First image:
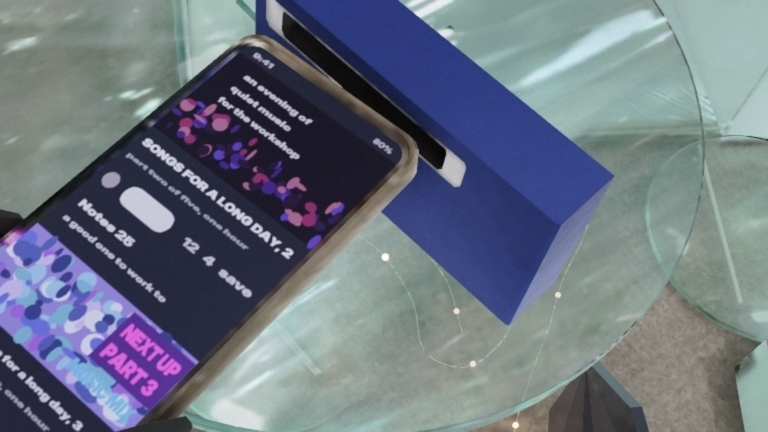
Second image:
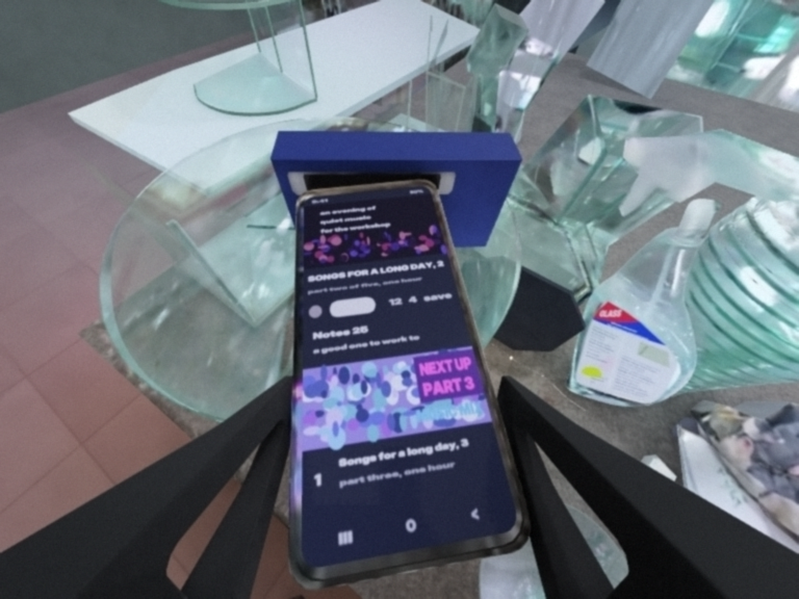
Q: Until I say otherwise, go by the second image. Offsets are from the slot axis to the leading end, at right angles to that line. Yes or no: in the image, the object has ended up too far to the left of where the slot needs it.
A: Yes

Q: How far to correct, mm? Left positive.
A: -3.3 mm

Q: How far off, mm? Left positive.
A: 3.3 mm

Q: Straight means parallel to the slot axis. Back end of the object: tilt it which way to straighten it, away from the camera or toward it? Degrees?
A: Toward the camera, 4.3°

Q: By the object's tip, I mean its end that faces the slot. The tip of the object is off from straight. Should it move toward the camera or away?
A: away

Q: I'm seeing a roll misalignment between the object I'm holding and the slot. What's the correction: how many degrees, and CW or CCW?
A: 2.5° CW

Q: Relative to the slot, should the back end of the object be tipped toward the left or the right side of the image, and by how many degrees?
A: Toward the left side, 5.0 degrees
